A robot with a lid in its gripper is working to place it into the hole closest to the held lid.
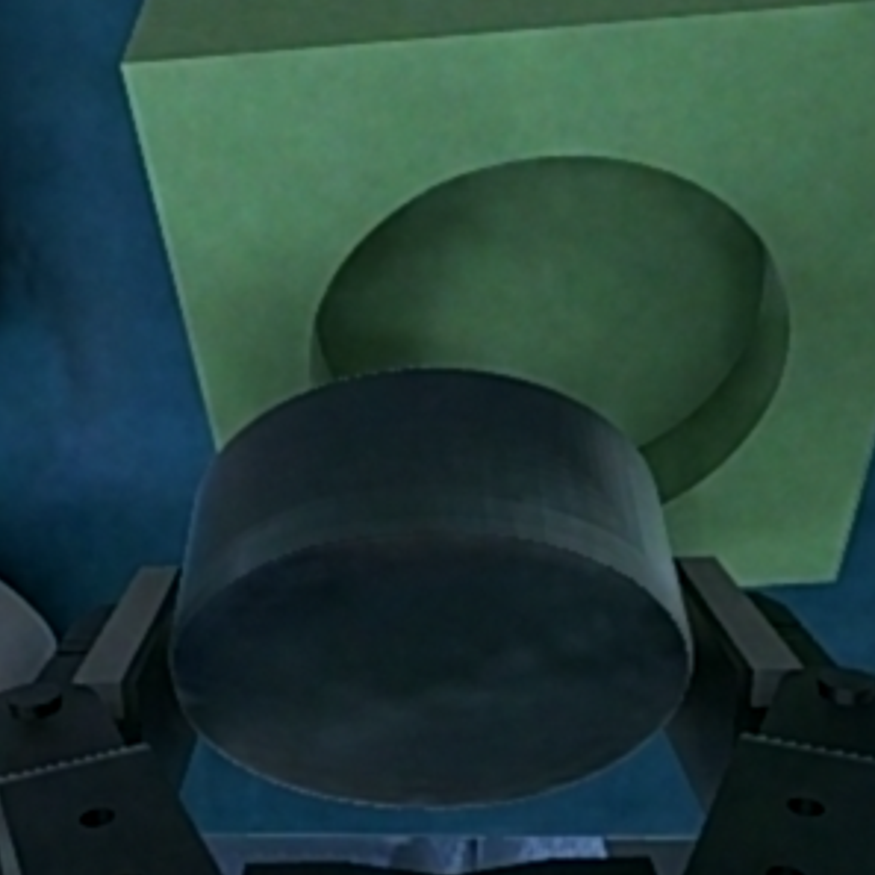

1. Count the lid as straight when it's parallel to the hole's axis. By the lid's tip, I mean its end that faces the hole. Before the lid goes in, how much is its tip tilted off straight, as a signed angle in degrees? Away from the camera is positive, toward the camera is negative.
-4°

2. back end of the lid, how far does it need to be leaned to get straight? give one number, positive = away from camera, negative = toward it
-4°

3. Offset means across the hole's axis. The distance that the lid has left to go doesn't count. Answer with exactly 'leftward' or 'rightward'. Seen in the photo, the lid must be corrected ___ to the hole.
rightward

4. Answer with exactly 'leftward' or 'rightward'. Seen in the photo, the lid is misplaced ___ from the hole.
leftward

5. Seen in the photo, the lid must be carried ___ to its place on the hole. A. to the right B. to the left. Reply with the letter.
A

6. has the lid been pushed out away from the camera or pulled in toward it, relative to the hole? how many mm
pushed out away from the camera, 6.5 mm

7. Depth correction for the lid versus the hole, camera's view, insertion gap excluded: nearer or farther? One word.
nearer
